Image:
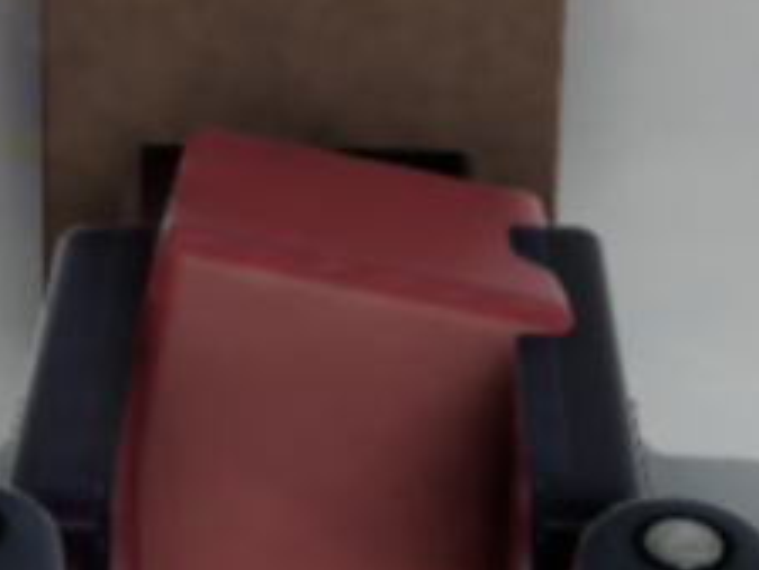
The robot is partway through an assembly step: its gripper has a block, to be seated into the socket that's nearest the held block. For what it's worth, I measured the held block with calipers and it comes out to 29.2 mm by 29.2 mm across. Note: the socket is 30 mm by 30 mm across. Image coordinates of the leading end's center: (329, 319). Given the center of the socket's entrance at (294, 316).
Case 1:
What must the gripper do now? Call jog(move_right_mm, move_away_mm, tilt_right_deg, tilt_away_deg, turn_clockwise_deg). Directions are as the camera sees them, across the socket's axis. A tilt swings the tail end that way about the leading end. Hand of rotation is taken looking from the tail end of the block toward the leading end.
jog(-3.0, 2.0, 0, -5, -11)
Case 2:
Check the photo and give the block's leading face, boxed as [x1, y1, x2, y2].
[126, 118, 543, 511]
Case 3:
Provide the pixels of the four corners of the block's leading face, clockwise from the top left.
(191, 118), (543, 191), (461, 511), (126, 441)
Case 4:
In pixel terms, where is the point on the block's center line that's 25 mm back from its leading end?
(326, 439)
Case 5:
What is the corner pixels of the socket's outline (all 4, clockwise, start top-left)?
(122, 143), (474, 151), (462, 487), (121, 475)
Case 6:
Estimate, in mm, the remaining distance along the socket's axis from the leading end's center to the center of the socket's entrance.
6.9 mm
